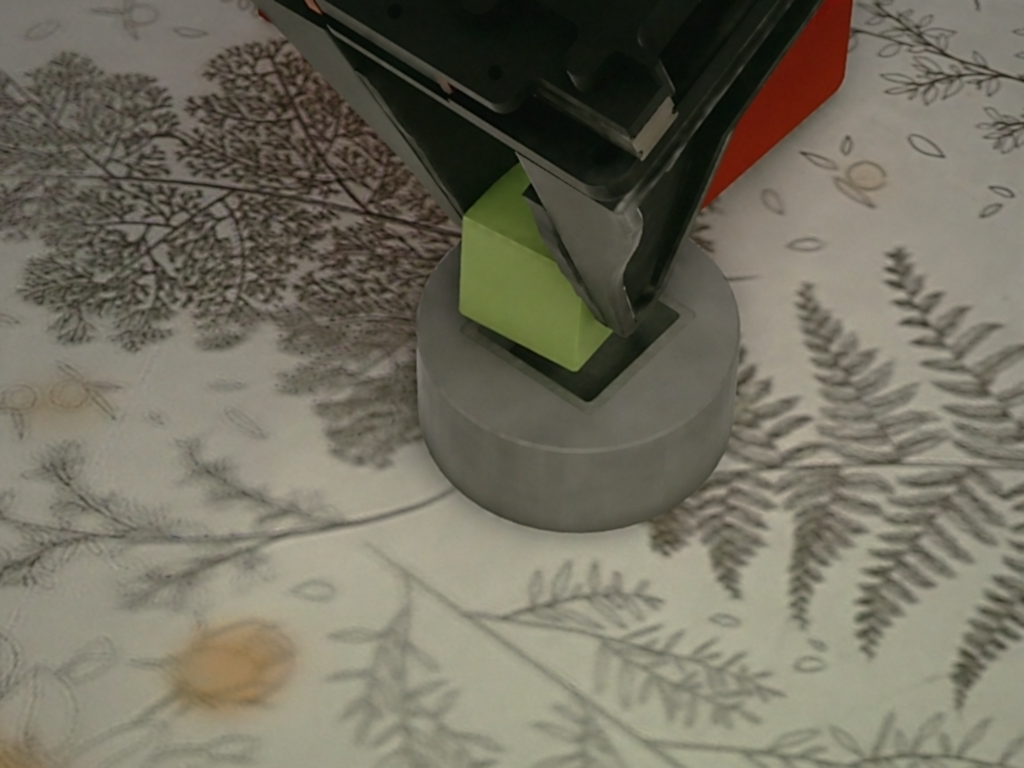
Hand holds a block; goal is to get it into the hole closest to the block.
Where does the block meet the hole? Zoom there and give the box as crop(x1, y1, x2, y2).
crop(260, 110, 710, 560)
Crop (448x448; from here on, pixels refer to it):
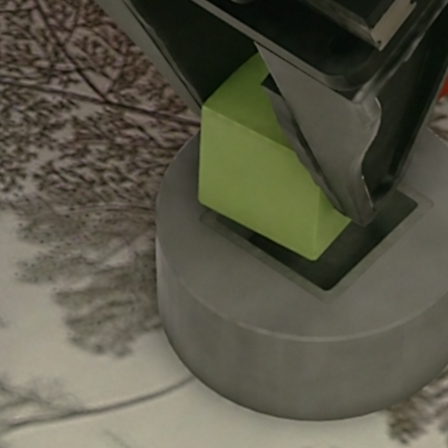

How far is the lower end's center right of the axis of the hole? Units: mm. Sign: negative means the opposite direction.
-4

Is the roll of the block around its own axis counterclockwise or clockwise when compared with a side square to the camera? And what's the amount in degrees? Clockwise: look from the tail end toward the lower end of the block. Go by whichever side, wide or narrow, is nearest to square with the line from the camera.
clockwise, 30 deg

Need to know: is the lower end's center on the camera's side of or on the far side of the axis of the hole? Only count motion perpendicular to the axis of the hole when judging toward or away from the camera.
far side

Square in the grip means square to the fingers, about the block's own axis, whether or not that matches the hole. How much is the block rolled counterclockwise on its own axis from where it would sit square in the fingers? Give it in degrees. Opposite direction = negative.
7

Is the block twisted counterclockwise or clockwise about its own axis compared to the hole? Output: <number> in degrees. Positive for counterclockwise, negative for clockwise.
6

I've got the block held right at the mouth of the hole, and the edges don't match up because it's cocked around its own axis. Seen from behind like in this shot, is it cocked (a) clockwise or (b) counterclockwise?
b

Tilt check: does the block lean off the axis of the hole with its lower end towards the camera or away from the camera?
towards
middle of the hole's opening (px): (316, 211)
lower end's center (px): (293, 191)
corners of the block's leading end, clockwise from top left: (273, 120), (390, 179), (314, 264), (196, 203)
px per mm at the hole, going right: 5.6
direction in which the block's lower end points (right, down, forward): [-0.04, 0.66, 0.75]
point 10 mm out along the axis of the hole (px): (317, 174)
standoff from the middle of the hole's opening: 2 mm
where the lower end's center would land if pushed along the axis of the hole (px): (293, 196)
